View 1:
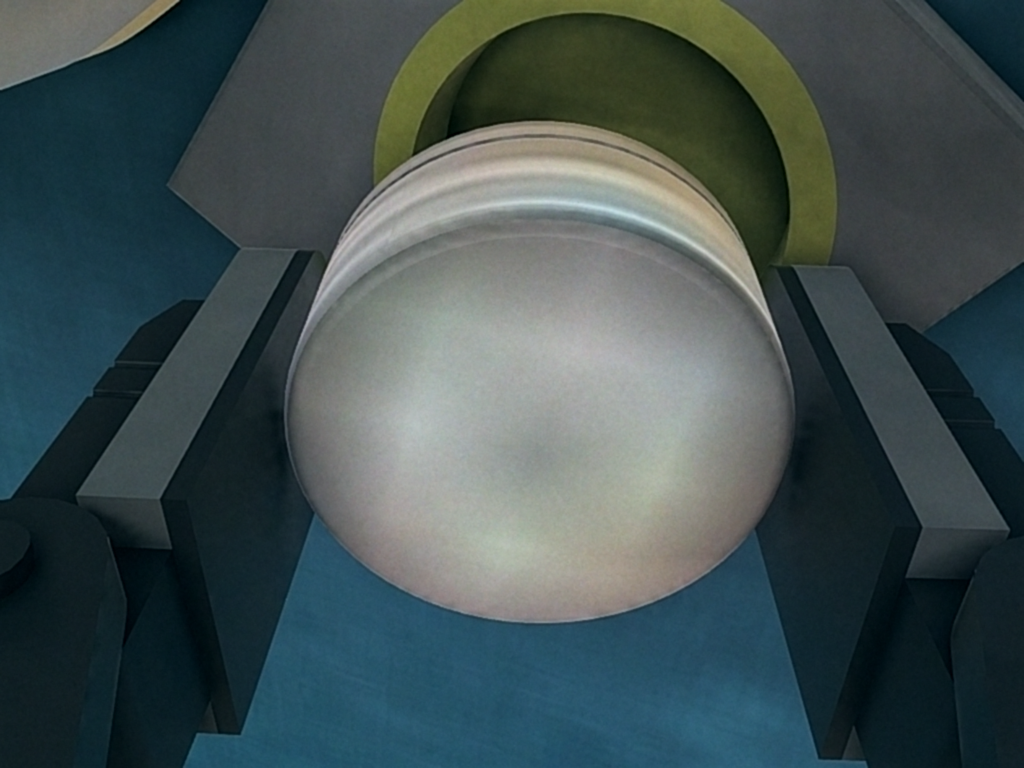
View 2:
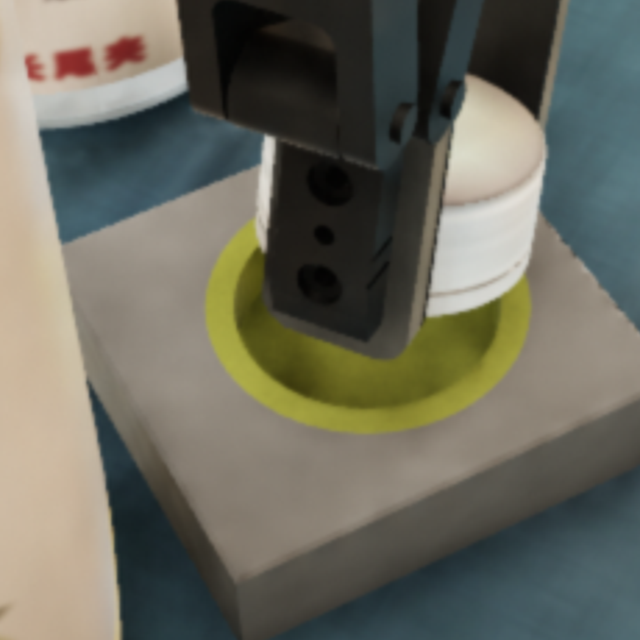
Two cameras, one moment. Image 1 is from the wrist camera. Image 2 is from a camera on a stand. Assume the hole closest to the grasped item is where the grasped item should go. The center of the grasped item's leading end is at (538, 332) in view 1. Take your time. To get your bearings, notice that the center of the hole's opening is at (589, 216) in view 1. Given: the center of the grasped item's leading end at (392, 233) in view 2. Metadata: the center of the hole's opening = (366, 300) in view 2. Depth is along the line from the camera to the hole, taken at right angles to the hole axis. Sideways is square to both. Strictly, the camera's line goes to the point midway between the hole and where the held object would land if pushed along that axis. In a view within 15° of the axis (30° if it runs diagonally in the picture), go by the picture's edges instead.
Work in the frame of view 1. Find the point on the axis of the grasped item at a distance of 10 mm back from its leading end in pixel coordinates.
(538, 391)

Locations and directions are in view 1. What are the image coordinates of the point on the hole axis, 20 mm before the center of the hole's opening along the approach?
(537, 299)

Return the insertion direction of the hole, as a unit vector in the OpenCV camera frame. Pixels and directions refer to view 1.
[0.30, -0.52, 0.80]

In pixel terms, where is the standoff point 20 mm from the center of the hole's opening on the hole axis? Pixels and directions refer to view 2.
(365, 215)

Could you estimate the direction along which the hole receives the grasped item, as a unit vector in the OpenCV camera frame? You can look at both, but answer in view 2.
[0.08, 0.65, 0.76]

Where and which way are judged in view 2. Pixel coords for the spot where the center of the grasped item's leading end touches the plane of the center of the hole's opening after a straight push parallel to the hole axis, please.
(392, 311)

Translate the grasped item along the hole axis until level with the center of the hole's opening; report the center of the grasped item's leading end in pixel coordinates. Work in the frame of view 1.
(584, 253)

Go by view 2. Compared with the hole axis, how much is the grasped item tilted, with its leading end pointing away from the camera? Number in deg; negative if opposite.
-14

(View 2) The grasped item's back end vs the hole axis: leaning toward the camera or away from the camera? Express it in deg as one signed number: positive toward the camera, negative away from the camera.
-14

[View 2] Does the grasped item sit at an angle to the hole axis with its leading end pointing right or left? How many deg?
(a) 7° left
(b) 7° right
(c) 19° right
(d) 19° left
a

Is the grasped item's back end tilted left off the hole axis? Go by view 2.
No

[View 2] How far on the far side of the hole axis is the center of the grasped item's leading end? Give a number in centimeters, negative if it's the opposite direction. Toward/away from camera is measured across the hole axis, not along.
-0.21
